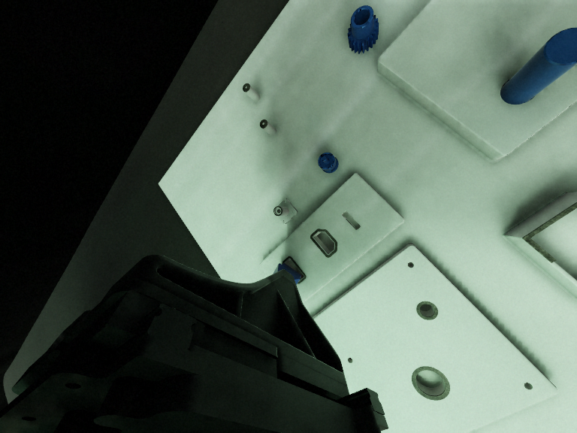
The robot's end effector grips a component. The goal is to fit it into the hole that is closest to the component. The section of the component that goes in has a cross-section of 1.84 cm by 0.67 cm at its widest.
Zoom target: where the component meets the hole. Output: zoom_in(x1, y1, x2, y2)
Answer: zoom_in(240, 220, 340, 320)
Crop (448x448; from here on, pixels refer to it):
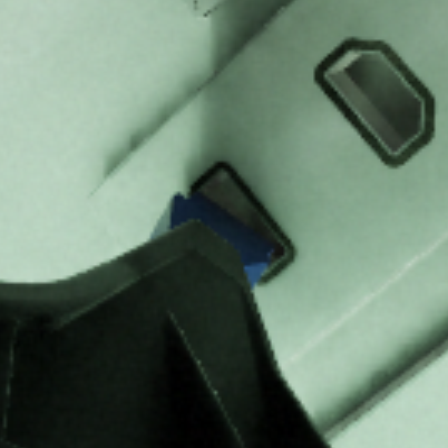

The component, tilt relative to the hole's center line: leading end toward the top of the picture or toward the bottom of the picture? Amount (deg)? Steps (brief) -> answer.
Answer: Leading end at (228, 231)
10 mm back along its center line: (210, 247)
If it were straight, that would be at (208, 244)
The difference has a component of 2.2 px toward the bottom of the picture
At about 5.51 px/mm, that's 2.2 / 5.51 = 0.4 mm
Its rear end leans asin(0.4 / 10) = 2° that way, so its leading end points toward the top of the picture
Final answer: up, 2°

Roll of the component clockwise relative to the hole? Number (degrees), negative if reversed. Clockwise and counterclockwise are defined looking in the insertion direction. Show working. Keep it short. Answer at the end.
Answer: Across its leading end, its midline runs from (189, 204) to (267, 259)
Matched to the hole, that would run from (197, 194) to (259, 269)
So it's rolled about 17° counterclockwise
Final answer: -17

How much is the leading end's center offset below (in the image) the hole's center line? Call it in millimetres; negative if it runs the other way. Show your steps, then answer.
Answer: Leading end at (228, 231), hole at (240, 222)
Gap along the axis ≈ 1.3 mm
Pushed straight in, it lands at (230, 230)
Its miss has a component of 8.6 px toward the bottom of the picture
Scale that way ≈ 5.21 px/mm
Offset = 8.6 / 5.21 = 1.7 mm
Final answer: 1.7
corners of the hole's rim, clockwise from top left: (197, 194), (222, 171), (285, 251), (259, 274)
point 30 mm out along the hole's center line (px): (174, 264)
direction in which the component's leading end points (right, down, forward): [0.34, -0.04, 0.94]
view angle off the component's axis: 25°
